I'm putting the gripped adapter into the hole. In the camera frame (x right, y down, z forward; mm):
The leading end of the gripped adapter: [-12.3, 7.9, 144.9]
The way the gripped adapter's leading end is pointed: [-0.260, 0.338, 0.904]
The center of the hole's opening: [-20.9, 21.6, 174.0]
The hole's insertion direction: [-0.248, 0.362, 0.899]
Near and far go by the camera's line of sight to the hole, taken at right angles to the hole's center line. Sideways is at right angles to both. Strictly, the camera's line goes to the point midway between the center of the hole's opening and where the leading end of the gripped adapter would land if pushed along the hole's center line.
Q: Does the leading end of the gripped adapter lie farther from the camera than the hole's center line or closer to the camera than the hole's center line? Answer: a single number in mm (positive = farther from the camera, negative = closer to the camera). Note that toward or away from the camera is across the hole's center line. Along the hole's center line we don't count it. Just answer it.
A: +2
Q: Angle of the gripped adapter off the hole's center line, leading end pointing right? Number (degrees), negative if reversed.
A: -1
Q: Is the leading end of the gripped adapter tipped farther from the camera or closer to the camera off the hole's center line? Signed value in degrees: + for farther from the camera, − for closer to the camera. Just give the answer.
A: +1
